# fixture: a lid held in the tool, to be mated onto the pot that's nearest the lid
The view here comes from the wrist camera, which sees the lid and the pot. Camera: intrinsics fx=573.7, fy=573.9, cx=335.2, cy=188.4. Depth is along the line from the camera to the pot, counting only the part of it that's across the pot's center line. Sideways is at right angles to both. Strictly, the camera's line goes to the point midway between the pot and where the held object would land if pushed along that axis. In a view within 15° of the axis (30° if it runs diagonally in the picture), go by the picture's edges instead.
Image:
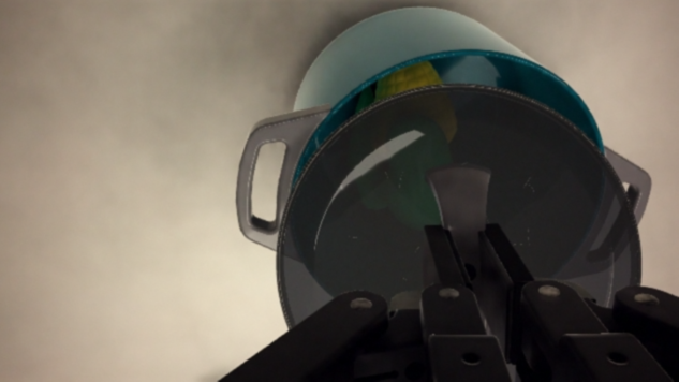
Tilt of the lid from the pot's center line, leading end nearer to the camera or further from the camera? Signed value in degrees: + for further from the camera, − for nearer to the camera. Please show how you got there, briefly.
Leading end at (455, 263)
10 mm back along its center line: (460, 268)
If it were straight, that would be at (464, 283)
The difference has a component of 12.6 px nearer to the camera
At about 2.58 px/mm, that's 12.6 / 2.58 = 4.9 mm
Its rear end leans asin(4.9 / 10) = 29° that way, so its leading end points further from the camera
=> 29

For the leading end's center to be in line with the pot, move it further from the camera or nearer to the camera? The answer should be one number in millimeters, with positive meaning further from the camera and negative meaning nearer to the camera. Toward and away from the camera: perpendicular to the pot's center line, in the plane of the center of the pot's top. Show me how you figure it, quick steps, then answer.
Leading end at (455, 263), pot at (449, 207)
Gap along the axis ≈ 27.4 mm
Pushed straight on, it lands at (435, 217)
Its miss has a component of 2.7 px further from the camera
Scale that way ≈ 2.32 px/mm
Offset = 2.7 / 2.32 = 1.2 mm
=> -1.2

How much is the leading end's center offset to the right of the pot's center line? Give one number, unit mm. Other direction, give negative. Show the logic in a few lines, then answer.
Leading end at (455, 263), pot at (449, 207)
Gap along the axis ≈ 27.4 mm
Pushed straight on, it lands at (435, 217)
Its miss has a component of 16.9 px to the left
Scale that way ≈ 2.85 px/mm
Offset = 16.9 / 2.85 = 5.9 mm
=> -5.9

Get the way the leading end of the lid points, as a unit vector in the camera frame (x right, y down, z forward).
[0.04, 0.00, 1.00]
